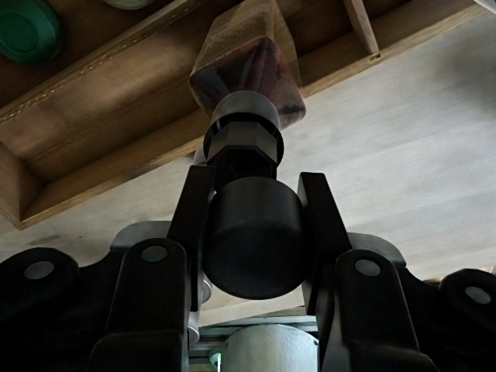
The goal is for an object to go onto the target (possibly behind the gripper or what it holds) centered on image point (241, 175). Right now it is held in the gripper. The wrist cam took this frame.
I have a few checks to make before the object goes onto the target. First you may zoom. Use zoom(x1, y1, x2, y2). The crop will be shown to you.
zoom(200, 110, 410, 320)
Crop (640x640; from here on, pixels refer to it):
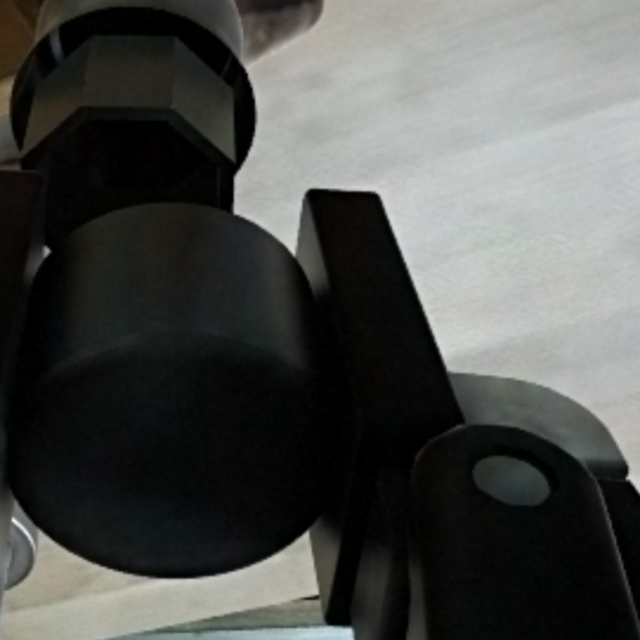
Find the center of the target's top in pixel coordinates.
x=127, y=198
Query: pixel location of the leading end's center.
x=171, y=324
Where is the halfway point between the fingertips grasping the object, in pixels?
x=171, y=269
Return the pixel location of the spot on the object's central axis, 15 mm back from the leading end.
x=171, y=442
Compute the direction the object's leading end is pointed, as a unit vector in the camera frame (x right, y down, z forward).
[0.02, -0.57, 0.82]
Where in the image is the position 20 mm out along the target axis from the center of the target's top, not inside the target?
x=115, y=336
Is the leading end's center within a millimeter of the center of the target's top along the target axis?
no
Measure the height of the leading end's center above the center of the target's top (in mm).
13 mm
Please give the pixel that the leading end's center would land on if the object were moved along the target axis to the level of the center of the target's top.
x=173, y=239
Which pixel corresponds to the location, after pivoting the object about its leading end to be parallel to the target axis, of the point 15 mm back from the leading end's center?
x=166, y=447
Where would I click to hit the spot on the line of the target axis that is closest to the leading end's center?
x=120, y=281
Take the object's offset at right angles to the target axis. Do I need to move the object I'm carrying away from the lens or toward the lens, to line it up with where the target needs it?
I need to move it toward the lens.
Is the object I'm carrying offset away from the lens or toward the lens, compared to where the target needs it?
It's offset away from the lens.
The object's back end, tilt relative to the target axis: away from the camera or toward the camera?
toward
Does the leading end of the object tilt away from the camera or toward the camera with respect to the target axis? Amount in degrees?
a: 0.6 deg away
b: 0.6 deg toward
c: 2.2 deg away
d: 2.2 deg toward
c
